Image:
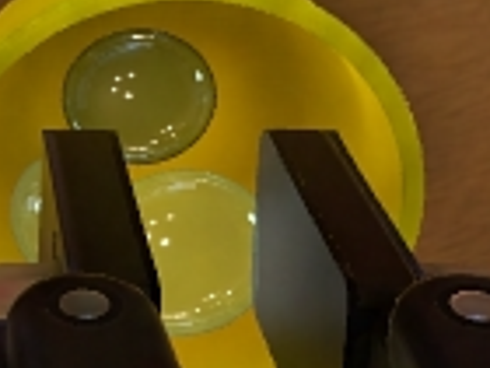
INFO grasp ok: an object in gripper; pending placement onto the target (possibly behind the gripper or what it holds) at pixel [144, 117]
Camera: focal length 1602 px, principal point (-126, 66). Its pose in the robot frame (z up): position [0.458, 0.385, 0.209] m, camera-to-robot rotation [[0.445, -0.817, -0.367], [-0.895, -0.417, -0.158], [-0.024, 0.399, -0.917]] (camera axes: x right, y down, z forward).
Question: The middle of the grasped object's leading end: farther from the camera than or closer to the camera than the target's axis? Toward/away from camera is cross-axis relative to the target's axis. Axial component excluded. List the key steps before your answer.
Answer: Leading end at (176, 241), target at (144, 117)
Gap along the axis ≈ 35.3 mm
Pushed straight on, it lands at (135, 105)
Its miss has a component of 13.8 px closer to the camera
Scale that way ≈ 6.9 px/mm
Offset = 13.8 / 6.9 = 2.0 mm
Answer: closer
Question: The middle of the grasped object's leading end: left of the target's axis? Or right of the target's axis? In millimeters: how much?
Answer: left, 0.6 mm
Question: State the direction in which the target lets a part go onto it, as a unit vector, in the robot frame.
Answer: [0.00, 0.00, -1.00]
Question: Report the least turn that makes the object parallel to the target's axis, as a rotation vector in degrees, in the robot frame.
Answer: [-2, 2, 0]
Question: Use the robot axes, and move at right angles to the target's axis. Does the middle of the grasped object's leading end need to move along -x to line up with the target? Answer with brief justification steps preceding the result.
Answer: Move right ≈ 0.6 mm, along [0.71, -0.71, 0.00]
Move farther from the camera ≈ 2.0 mm, along [-0.71, -0.71, 0.00]
x: 0.6 × 0.71 + 2.0 × -0.71 = -1.0 mm
Answer: yes
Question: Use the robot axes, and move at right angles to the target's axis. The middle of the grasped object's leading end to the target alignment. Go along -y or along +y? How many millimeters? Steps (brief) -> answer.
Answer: Move right ≈ 0.6 mm, along [0.71, -0.71, 0.00]
Move farther from the camera ≈ 2.0 mm, along [-0.71, -0.71, 0.00]
y: 0.6 × -0.71 + 2.0 × -0.71 = -1.8 mm
Answer: -y, 1.8 mm
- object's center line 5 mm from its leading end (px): (183, 266)
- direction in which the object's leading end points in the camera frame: [0.01, -0.44, 0.90]
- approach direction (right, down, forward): [0.02, -0.40, 0.92]
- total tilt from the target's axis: 2 degrees
